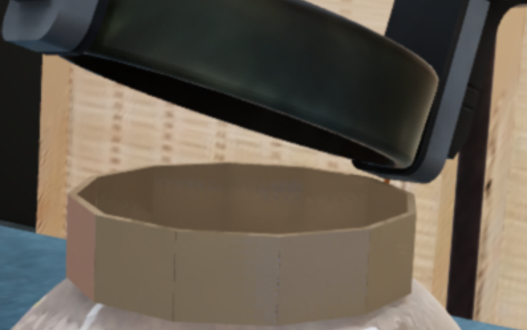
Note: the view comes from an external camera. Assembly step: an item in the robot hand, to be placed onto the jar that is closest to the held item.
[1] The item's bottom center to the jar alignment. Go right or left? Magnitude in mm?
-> Right, 3.5 mm
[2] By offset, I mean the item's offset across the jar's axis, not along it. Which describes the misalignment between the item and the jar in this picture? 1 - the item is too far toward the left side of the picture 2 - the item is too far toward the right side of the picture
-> 1
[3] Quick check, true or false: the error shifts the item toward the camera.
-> False
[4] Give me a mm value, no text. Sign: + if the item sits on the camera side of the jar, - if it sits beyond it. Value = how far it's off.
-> -7.0
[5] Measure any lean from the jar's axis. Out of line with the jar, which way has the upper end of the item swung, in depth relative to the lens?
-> Away from the lens
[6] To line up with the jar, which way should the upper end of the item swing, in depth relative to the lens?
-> Toward the lens
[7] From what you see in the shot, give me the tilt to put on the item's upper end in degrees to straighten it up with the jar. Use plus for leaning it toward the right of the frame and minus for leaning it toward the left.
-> -16.1°
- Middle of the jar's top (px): (249, 194)
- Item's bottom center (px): (232, 112)
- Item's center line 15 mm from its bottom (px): (260, 32)
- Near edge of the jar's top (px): (249, 235)
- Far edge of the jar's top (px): (249, 162)
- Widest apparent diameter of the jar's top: 346 px
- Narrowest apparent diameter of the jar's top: 73 px
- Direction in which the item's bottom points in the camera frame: [-0.30, 0.95, -0.12]
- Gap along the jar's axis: 13.2 mm
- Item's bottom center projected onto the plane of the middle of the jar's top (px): (229, 185)
